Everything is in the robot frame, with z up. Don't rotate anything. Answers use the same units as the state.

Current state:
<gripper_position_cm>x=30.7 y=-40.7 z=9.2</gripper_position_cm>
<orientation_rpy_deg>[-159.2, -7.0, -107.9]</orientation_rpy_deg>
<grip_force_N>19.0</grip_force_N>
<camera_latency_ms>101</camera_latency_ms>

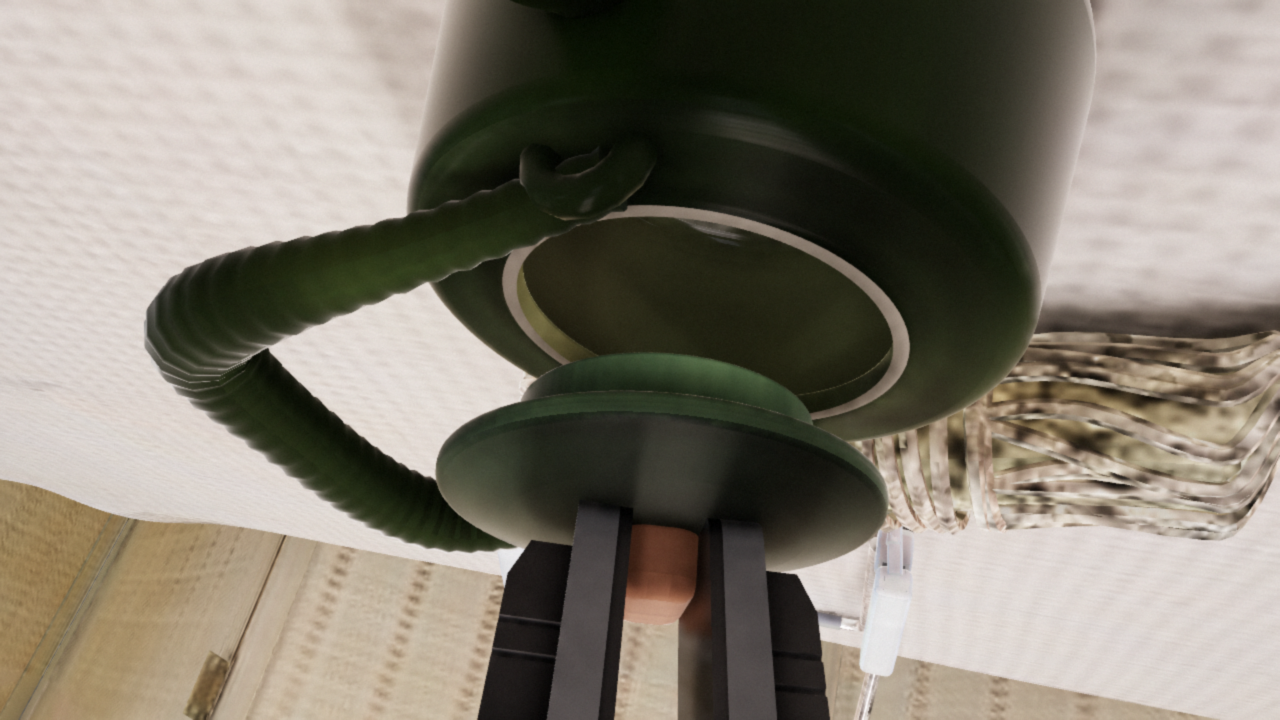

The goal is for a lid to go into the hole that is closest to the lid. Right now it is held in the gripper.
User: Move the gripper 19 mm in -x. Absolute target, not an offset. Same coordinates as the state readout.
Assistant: x=28.8 y=-40.7 z=9.2
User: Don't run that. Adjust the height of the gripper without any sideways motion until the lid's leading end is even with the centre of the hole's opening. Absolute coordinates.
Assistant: x=30.7 y=-40.7 z=8.2
